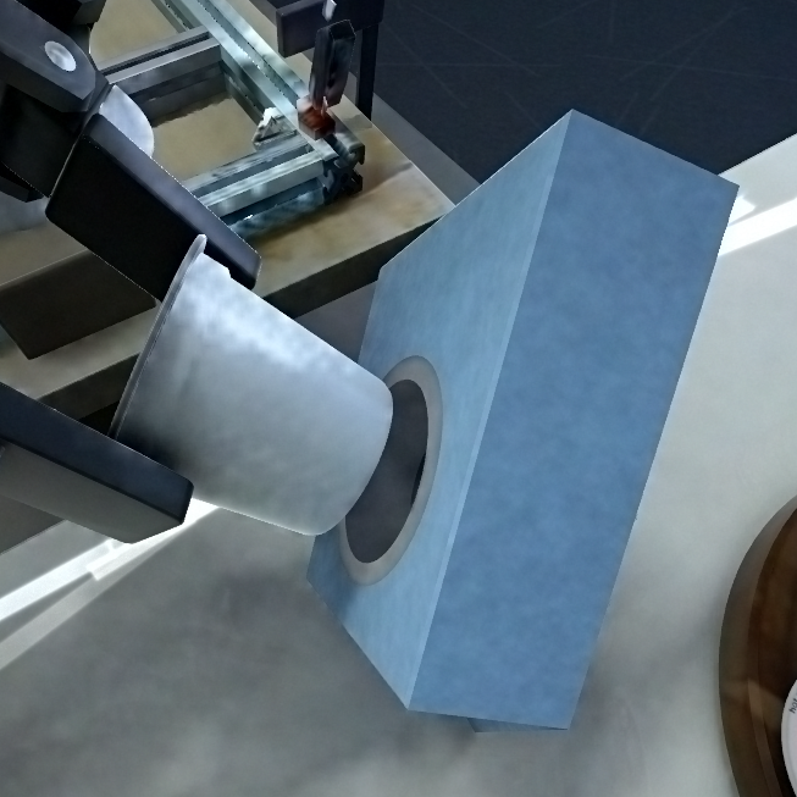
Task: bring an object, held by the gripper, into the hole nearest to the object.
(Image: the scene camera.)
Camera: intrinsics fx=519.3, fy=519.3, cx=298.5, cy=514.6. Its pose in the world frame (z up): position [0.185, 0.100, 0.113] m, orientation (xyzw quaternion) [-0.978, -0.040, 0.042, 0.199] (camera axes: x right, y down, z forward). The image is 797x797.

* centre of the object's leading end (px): [345, 460]
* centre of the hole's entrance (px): [380, 471]
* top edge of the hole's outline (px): [404, 378]
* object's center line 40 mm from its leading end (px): [169, 374]
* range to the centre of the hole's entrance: 11.2 cm
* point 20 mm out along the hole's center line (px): [290, 450]
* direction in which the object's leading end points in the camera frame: [0.87, 0.38, 0.30]
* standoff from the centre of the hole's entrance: 7 mm
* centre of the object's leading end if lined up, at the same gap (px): [349, 464]
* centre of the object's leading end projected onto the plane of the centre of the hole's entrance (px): [375, 467]
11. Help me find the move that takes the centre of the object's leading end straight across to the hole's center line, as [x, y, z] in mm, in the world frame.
[0.9, -2.1, 2.3]
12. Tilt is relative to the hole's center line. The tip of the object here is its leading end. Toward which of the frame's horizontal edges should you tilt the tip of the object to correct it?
Toward the top edge
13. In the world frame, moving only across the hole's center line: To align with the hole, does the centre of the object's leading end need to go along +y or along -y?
-y
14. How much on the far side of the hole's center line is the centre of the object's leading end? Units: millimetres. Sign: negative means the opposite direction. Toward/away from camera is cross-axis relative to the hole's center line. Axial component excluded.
3
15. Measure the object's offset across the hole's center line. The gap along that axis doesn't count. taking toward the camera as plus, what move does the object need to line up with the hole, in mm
+3 mm
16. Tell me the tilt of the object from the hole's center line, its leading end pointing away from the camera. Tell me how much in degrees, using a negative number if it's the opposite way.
3
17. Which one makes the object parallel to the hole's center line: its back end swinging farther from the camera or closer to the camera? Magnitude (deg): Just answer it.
farther, 3 degrees
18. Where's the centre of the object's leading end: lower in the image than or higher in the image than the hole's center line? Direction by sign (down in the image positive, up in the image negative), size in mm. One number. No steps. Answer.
-1
